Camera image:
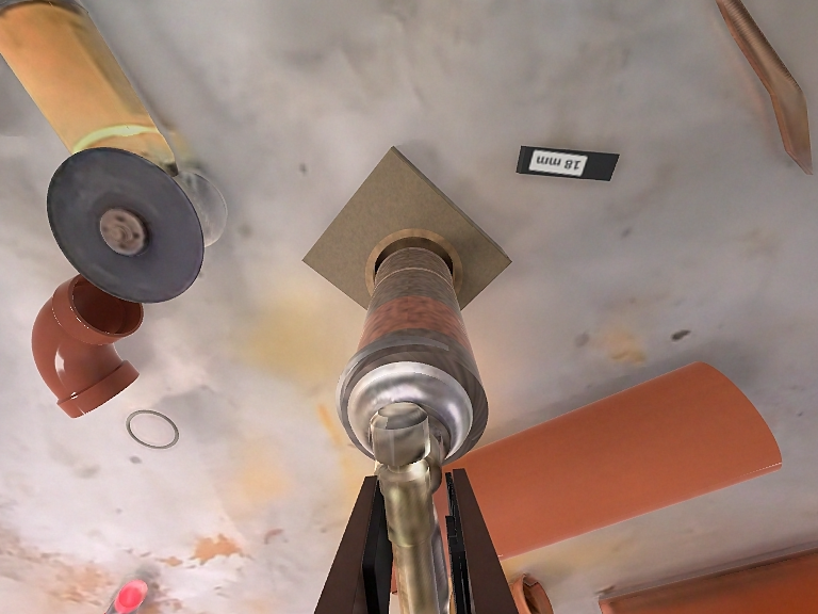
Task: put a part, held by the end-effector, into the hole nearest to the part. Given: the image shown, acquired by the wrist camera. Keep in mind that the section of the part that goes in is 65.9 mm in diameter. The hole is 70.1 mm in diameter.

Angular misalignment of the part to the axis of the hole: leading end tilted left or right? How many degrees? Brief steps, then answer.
Leading end at (413,284)
50 mm back along its center line: (413,307)
If it were straight, that would be at (413,310)
The difference has a component of 0.2 px right
At about 1.36 px/mm, that's 0.2 / 1.36 = 0.1 mm
Its tail end leans asin(0.1 / 50) = 0° that way
=> 0°
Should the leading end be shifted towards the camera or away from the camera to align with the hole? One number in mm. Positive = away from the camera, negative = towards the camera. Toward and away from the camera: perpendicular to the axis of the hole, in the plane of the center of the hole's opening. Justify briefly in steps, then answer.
Leading end at (413,284), hole at (413,277)
Gap along the axis ≈ 2.5 mm
Pushed straight in, it lands at (413,283)
Its miss has a component of 6.7 px away from the camera
Scale that way ≈ 1.09 px/mm
Offset = 6.7 / 1.09 = 6.1 mm
=> -6.1
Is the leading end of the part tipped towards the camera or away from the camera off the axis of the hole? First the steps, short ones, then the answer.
If it were straight, the part would be seen about 22° from end-on
It's seen about 20° from end-on
Its tail end leans 22 - 20 = 2° towards the camera, so its leading end points away from the camera
=> away
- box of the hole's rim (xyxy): [372, 236, 455, 314]
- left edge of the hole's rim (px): (372,277)
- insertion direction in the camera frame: [0.01, -0.42, 0.91]
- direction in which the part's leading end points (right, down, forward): [0.01, -0.39, 0.92]
